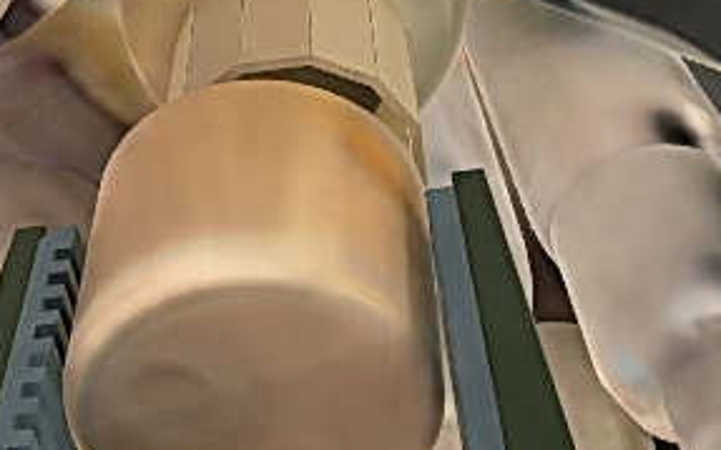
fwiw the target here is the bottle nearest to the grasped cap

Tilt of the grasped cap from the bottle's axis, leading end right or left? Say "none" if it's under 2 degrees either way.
none
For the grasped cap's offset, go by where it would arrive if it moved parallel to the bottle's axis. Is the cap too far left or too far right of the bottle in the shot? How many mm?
Left, 3.9 mm
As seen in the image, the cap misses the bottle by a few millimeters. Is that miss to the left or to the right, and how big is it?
To the left, 3.9 mm
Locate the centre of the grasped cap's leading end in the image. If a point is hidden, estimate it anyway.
[261, 216]
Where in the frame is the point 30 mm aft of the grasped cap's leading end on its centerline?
[257, 400]
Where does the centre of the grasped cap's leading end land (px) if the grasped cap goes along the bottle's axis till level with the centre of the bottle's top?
[262, 171]
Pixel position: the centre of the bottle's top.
[293, 170]
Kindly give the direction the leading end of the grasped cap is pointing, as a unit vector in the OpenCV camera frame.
[0.04, -0.53, 0.85]
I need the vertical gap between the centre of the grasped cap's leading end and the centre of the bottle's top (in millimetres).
9.4 mm
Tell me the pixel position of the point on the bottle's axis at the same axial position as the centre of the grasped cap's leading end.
[293, 216]
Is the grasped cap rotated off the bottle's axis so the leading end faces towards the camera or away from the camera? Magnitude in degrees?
0 degrees
